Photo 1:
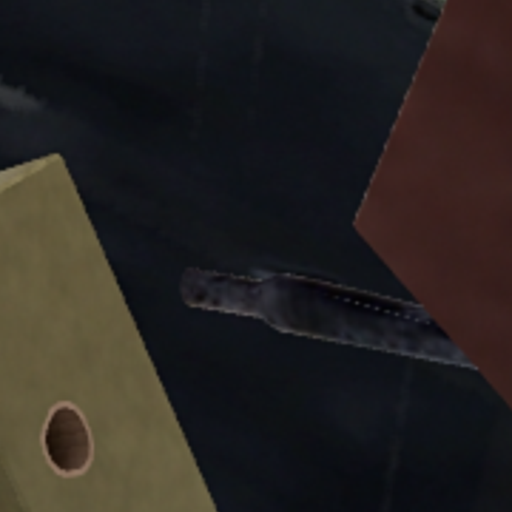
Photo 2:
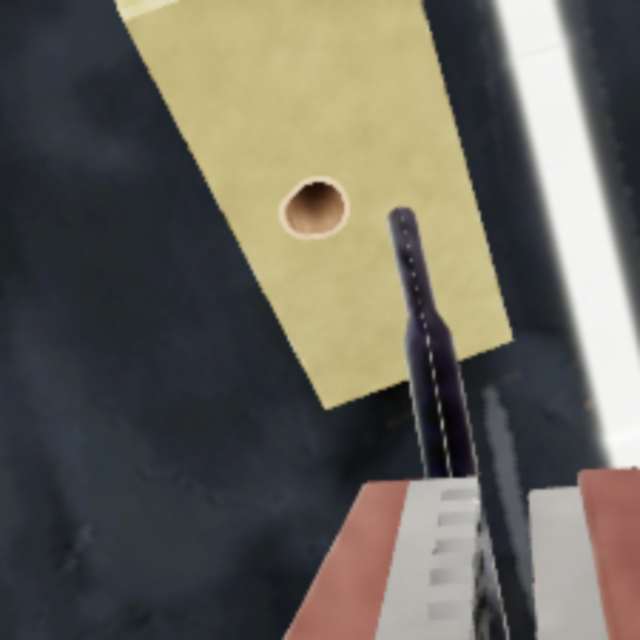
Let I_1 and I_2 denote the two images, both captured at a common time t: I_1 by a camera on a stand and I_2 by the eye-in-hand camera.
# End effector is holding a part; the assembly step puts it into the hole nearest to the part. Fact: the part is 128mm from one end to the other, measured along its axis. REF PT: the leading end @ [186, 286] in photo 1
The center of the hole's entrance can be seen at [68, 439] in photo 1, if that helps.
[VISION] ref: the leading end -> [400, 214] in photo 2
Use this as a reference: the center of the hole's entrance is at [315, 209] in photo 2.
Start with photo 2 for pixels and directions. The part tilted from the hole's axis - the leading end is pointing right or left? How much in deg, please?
Right, 6 deg
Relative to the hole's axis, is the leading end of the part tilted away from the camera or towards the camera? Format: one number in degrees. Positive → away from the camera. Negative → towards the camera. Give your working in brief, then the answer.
If it were straight, the part would be seen about 43° from end-on
It's seen about 59° from end-on
Its rear end leans 59 - 43 = 16° away from the camera, so its leading end points towards the camera
Final answer: -16
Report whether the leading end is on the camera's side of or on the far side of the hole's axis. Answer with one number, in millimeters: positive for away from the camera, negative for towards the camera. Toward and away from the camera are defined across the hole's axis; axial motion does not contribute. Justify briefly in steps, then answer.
Photo 2: leading end at [400, 214], hole at [315, 209]
Photo 1: leading end at [186, 286], hole at [68, 439]
Let g be the gap along the axis, d the offset away from photo 2's camera, and s the offset to the right in photo 2
s ≈ 6.0 mm
In photo 2 it looks 2.1 mm out along the axis: 0.66 g + 0.75 d - 0.03 s = 2.1
In photo 1 it looks -10.4 mm across the axis (down is positive): 0.95 d - 0.3 s = -10.4
Solving: g = 13.7 mm, d = -9.1 mm
Final answer: -9.1
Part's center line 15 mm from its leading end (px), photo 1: [331, 310]
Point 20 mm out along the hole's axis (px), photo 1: [245, 407]
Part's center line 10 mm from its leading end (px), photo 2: [428, 340]
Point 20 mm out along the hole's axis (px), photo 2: [373, 385]
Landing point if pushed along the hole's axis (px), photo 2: [355, 96]
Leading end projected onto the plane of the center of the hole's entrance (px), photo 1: [71, 314]
